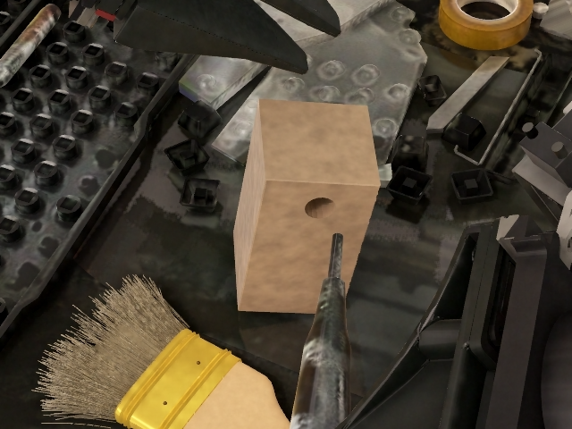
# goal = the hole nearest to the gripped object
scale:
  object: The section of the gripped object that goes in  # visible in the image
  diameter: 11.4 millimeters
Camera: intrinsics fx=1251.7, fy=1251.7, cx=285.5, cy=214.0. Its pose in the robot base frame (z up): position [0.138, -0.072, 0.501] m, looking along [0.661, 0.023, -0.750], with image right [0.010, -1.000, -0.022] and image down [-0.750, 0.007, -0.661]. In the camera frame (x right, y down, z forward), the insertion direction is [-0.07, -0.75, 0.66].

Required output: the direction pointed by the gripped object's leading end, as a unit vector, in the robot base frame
[0.99, -0.09, 0.07]

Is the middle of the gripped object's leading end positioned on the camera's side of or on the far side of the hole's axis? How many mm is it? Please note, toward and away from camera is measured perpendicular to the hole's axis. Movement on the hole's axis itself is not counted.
Far side, 1.9 mm

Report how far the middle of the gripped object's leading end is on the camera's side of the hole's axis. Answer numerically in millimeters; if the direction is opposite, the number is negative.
-1.9

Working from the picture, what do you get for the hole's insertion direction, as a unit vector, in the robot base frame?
[1.00, 0.08, 0.00]

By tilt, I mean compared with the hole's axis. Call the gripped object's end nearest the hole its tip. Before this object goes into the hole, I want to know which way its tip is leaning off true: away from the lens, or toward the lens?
Toward the lens

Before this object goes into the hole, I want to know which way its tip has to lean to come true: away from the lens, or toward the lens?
Away from the lens
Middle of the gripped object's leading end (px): (337, 236)
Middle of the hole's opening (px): (320, 208)
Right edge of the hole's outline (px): (336, 206)
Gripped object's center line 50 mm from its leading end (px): (328, 342)
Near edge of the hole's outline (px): (318, 197)
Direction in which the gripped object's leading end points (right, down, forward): [0.10, -0.79, 0.60]
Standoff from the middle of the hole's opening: 14.6 mm
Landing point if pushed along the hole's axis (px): (334, 209)
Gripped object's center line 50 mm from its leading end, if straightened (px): (351, 337)
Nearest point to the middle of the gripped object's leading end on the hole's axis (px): (323, 235)
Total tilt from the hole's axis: 11°
